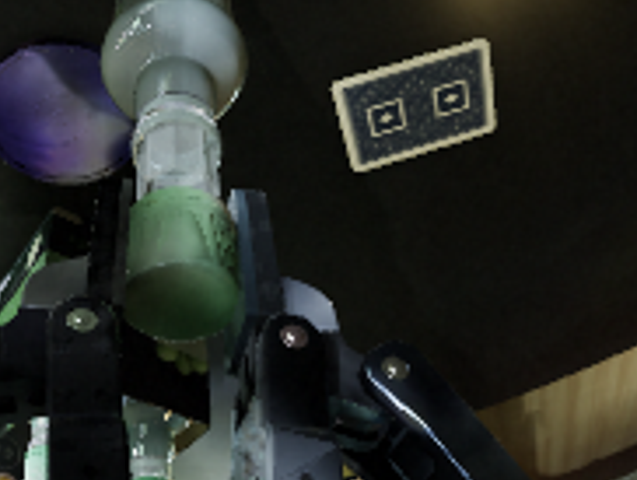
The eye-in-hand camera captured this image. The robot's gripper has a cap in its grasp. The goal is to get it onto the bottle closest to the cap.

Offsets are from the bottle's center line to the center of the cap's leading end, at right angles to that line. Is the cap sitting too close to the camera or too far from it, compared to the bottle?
Too close

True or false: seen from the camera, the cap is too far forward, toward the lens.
True
